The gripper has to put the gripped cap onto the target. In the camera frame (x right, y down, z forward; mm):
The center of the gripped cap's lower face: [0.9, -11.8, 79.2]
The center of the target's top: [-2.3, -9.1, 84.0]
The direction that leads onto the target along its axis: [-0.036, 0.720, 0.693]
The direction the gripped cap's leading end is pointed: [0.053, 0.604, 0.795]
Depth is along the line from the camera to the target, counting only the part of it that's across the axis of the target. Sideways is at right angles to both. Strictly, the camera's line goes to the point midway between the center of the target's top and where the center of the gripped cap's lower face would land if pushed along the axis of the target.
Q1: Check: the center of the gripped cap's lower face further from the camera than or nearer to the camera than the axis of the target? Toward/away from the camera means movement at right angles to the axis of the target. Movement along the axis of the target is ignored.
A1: Nearer
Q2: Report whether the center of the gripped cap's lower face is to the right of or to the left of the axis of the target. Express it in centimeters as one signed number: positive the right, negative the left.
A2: +0.30
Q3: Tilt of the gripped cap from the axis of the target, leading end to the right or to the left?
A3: Right
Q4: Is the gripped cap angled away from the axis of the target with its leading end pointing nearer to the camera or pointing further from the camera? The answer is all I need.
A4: Further
